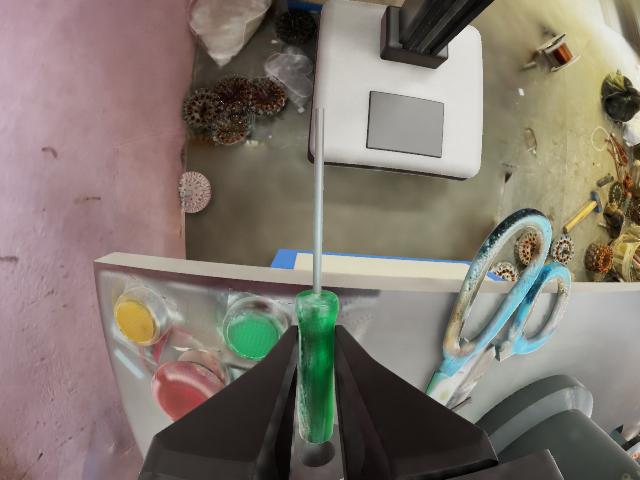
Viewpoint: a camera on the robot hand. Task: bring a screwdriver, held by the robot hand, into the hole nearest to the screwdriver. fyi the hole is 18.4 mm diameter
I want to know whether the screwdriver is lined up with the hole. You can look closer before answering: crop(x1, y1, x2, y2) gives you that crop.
crop(240, 330, 390, 480)
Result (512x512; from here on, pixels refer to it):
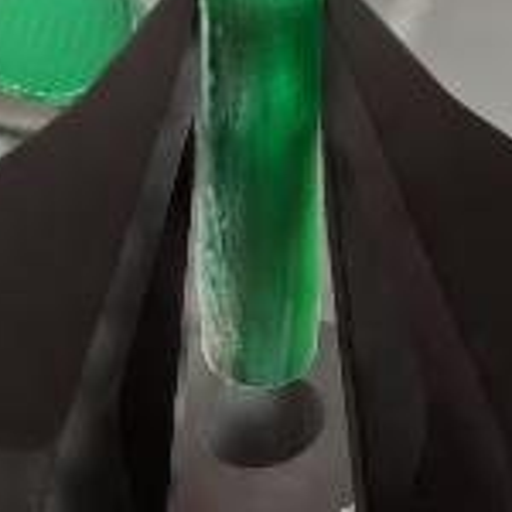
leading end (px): (259, 366)
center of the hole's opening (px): (262, 419)
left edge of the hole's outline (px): (200, 438)
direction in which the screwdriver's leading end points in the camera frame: [-0.01, 0.98, 0.19]
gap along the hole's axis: 12.1 mm
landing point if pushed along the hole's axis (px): (278, 417)
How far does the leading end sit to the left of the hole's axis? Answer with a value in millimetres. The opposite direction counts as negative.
-2.3
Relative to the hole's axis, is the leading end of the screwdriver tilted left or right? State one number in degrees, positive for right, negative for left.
-13
